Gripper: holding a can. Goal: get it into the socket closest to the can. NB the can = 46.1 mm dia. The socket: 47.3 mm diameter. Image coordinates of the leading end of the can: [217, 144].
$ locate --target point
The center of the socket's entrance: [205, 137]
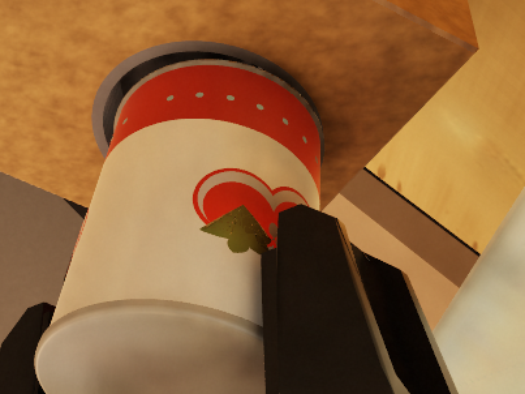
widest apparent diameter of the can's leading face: 211 px
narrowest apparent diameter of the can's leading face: 155 px
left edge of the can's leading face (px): [114, 125]
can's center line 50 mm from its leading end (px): [183, 345]
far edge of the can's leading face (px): [203, 213]
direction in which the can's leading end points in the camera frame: [0.14, -0.67, 0.72]
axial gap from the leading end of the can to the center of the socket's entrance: 4.0 mm
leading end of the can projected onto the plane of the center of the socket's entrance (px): [219, 132]

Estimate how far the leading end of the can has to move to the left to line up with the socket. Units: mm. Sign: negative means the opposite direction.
2.9

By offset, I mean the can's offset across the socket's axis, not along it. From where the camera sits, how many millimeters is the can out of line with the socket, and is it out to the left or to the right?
2.9 mm, to the right

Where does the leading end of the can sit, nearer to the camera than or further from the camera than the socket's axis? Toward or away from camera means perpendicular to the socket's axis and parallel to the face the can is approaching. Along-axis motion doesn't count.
nearer

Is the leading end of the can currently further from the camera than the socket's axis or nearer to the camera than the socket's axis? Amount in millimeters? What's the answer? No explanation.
nearer, 2.4 mm

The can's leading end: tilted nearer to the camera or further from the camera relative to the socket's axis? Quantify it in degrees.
0 degrees

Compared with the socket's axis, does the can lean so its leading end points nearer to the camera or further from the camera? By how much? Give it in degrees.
0 degrees
